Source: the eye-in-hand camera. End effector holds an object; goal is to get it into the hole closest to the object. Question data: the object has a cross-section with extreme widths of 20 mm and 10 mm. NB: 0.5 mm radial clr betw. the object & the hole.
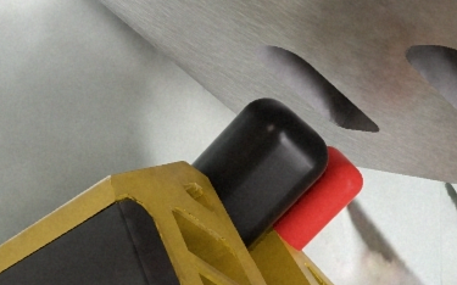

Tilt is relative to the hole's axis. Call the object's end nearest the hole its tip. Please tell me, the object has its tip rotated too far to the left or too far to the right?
Too far to the right.

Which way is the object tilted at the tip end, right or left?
Right

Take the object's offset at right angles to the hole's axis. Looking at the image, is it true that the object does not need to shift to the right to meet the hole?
Yes

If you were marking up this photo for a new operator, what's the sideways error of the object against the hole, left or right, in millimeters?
Right, 4 mm

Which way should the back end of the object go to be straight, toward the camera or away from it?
Toward the camera, by 19°.

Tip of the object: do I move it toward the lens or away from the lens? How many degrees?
Away from the lens, 19°
